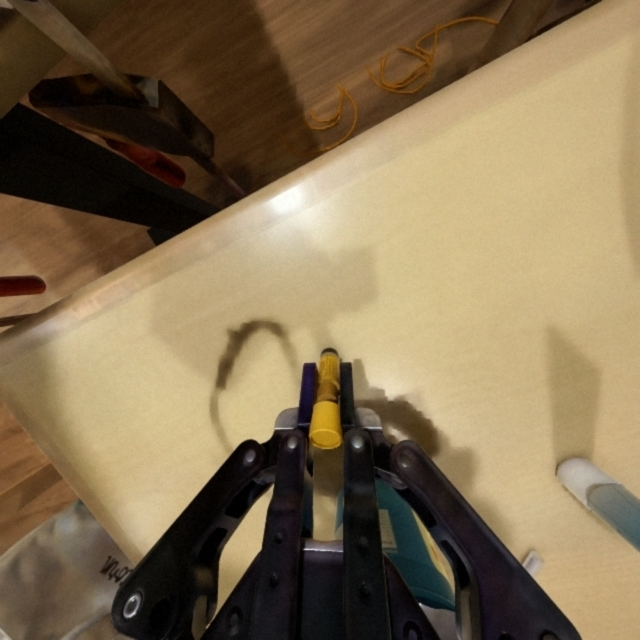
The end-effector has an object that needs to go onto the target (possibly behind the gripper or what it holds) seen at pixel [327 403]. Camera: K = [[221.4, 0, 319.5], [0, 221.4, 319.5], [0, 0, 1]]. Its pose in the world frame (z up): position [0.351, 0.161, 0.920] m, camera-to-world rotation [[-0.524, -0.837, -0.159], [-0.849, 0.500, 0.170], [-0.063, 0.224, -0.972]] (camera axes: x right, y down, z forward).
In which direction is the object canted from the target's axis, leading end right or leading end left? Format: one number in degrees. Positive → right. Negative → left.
0
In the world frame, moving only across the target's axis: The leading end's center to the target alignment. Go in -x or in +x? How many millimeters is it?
+x, 1.5 mm
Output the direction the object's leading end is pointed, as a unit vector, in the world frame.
[0.26, -0.18, -0.95]
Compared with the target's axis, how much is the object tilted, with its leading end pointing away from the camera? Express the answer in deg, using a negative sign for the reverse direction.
-18
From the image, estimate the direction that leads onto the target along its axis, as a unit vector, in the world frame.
[0.00, 0.00, -1.00]
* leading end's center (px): [326, 410]
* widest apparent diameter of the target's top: 22 px
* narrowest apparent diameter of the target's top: 19 px
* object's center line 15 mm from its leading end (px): [325, 439]
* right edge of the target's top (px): [338, 404]
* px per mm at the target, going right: 1.9
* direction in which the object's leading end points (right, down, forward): [0.07, -0.52, 0.85]
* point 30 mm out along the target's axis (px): [324, 449]
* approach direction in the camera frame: [0.06, -0.22, 0.97]
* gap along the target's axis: 3.5 mm
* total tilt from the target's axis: 18°
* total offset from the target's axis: 1.7 mm
